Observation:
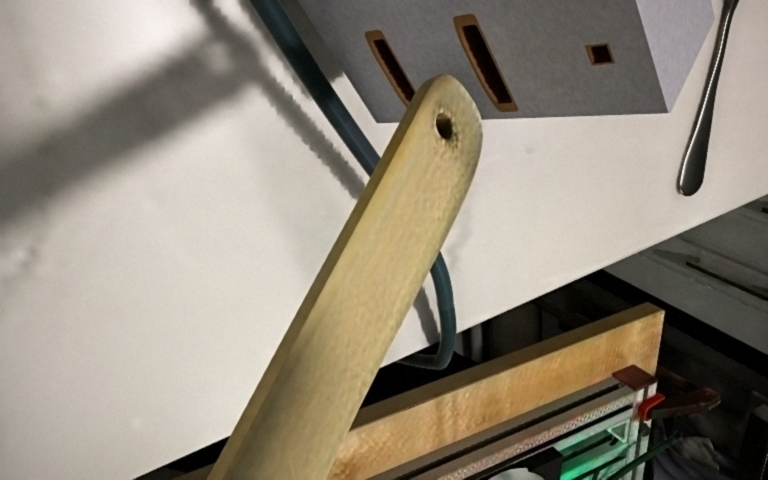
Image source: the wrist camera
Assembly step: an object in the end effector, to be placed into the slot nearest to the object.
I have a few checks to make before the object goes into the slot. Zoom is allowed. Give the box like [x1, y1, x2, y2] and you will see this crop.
[180, 0, 620, 440]
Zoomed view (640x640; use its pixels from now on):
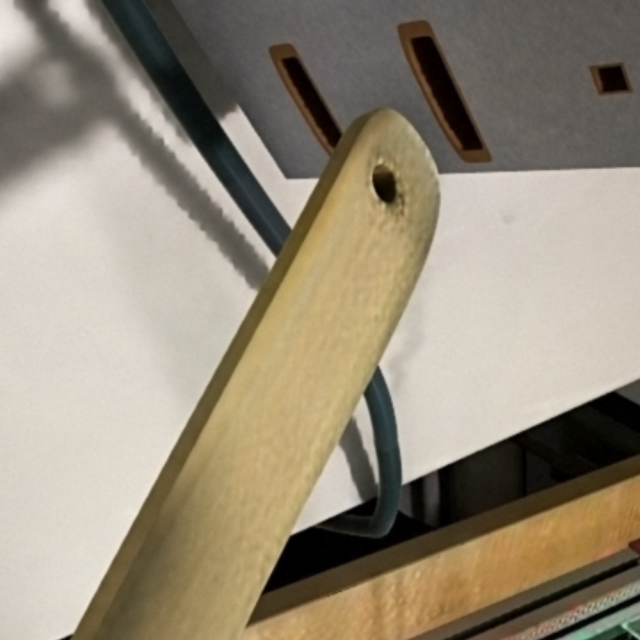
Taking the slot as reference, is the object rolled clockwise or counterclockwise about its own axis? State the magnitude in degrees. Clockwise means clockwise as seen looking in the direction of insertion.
7 degrees counterclockwise
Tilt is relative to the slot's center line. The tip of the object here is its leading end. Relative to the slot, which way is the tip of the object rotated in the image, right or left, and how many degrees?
Left, 6 degrees
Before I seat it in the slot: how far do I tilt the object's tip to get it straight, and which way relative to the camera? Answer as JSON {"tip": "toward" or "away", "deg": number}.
{"tip": "toward", "deg": 9}
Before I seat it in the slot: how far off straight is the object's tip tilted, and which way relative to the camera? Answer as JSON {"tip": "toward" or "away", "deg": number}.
{"tip": "away", "deg": 9}
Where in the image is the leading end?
(410, 140)
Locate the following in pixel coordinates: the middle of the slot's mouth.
(443, 96)
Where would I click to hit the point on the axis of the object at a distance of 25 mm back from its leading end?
(369, 225)
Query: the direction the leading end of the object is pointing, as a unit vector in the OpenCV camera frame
[0.37, -0.75, 0.55]
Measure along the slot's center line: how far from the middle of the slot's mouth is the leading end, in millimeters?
13.6 mm
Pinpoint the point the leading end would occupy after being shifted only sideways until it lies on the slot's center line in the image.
(413, 140)
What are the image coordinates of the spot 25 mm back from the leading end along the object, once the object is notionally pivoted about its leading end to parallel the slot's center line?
(350, 228)
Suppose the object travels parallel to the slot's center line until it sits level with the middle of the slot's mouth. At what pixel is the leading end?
(440, 96)
